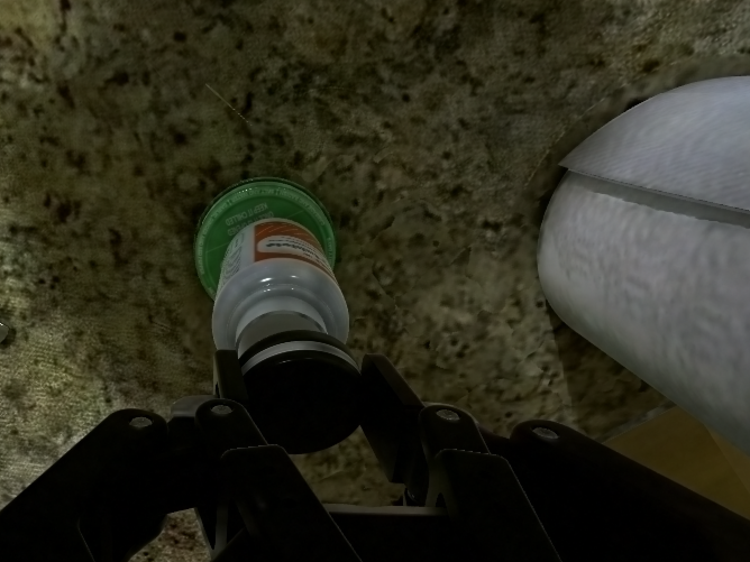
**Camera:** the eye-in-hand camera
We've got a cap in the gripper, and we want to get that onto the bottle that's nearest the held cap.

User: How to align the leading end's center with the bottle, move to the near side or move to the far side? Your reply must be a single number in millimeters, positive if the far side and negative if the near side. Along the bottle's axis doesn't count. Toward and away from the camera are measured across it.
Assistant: -5

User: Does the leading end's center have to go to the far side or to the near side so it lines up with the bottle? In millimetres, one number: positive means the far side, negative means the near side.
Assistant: -5

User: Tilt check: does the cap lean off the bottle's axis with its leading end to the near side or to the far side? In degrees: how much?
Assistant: near side, 13.7°

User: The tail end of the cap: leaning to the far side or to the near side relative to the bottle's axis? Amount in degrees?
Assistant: far side, 13.7°

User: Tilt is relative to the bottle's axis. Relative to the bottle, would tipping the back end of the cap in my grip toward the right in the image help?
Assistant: No

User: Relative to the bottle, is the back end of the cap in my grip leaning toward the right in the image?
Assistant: Yes

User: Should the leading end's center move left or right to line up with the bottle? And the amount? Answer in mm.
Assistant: left, 3 mm

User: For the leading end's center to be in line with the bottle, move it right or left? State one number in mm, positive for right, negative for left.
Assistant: -3
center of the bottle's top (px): (282,355)
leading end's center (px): (294,379)
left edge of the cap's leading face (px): (231,387)
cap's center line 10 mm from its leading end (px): (298,401)
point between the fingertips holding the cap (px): (295,378)
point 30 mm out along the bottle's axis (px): (287,402)
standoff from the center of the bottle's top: 8 mm
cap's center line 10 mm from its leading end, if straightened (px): (296,395)
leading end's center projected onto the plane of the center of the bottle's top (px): (292,367)
